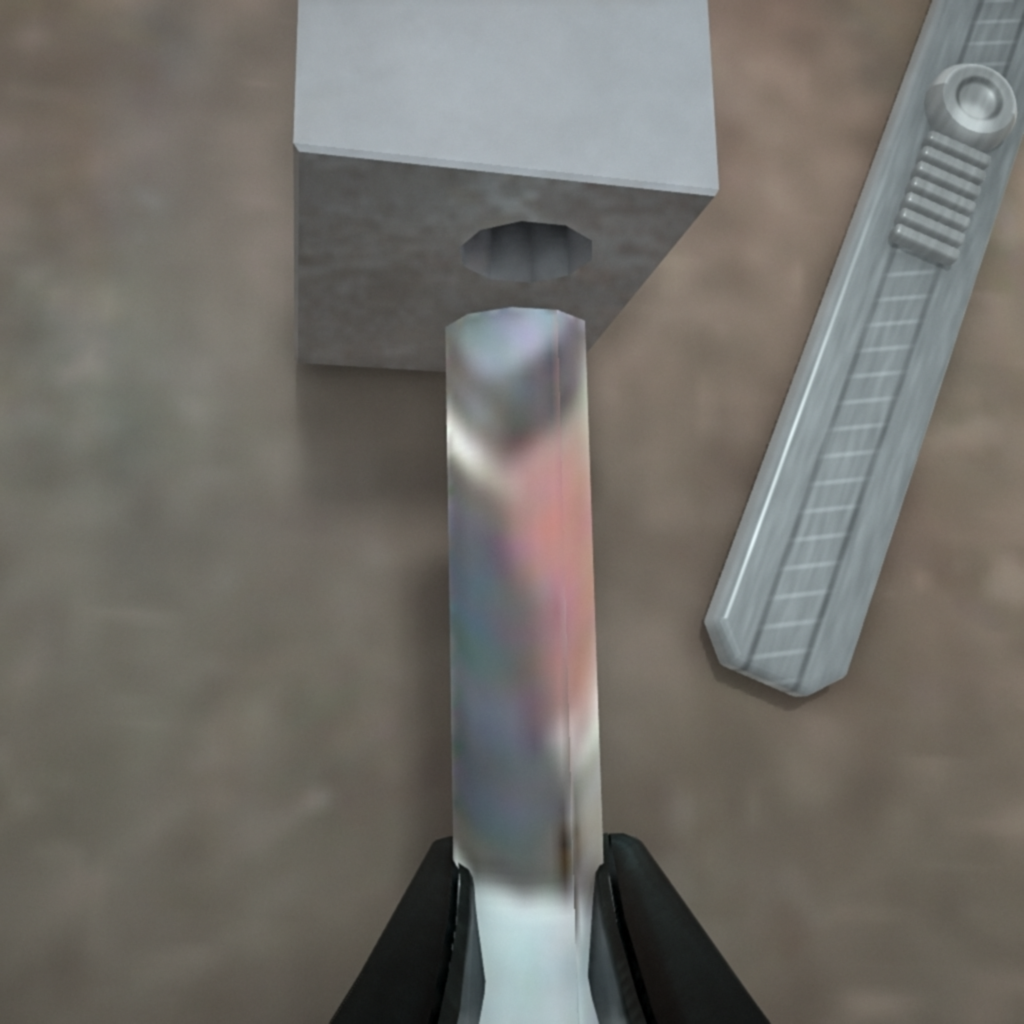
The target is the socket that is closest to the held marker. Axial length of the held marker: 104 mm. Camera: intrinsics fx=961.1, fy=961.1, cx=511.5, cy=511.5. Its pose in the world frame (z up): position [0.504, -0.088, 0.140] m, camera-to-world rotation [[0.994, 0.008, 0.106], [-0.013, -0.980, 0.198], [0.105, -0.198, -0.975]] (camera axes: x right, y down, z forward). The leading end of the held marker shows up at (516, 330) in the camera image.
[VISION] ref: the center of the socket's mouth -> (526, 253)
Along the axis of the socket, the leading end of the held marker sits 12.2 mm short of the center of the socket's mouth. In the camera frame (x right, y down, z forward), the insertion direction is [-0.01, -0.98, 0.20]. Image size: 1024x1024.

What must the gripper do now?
Tilt the held marker's tail end 4° nearer to the camera, pivoting on its leading end. Move the held marker 1 mm to the right and 8 mm further from the camera. Then slide it straight in.

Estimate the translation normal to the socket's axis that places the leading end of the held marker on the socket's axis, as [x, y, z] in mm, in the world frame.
[2.1, 0.0, -7.7]

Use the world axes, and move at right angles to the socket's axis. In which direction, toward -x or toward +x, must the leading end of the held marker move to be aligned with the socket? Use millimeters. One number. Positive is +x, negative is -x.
2

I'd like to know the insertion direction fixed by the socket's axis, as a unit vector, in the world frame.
[0.00, 1.00, 0.00]

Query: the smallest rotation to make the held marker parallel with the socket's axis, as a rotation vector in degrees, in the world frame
[-4, 0, -1]

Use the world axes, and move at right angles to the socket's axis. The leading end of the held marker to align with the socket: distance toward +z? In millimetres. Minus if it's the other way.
-8
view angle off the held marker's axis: 72°
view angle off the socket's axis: 64°
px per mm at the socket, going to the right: 9.0
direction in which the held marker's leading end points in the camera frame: [-0.02, -0.99, 0.13]
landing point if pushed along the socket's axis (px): (514, 218)
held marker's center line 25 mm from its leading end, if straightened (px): (519, 577)
